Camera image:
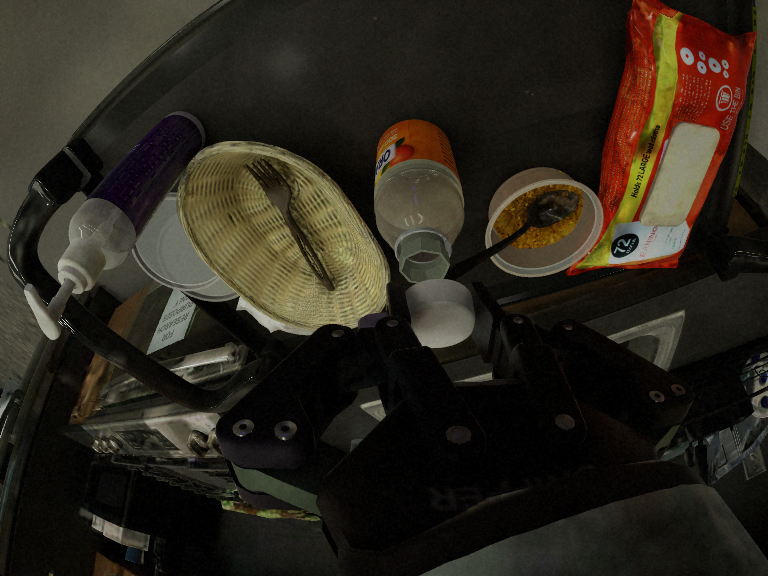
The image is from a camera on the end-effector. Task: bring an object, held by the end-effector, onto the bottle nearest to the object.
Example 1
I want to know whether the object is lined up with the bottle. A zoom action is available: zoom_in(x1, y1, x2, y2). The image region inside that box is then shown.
zoom_in(370, 140, 590, 360)
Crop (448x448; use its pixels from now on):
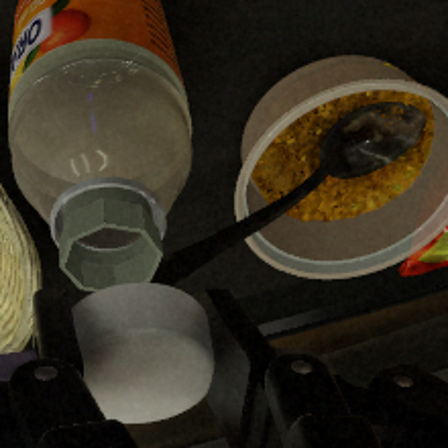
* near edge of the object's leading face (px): (129, 281)
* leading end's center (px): (134, 333)
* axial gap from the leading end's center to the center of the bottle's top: 38.4 mm
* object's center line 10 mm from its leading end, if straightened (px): (138, 369)
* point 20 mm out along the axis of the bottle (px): (117, 316)
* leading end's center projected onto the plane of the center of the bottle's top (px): (120, 218)
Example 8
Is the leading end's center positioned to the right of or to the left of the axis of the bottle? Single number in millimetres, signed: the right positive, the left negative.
3.8
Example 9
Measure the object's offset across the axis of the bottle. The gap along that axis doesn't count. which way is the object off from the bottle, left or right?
right
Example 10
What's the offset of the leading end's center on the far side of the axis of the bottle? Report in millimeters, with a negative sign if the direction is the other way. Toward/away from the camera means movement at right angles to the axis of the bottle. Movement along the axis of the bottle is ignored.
-15.7
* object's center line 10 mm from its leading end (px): (137, 369)
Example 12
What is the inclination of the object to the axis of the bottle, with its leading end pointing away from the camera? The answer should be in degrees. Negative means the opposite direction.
1
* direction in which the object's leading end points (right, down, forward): [0.02, -0.74, 0.67]
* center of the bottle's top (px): (111, 261)
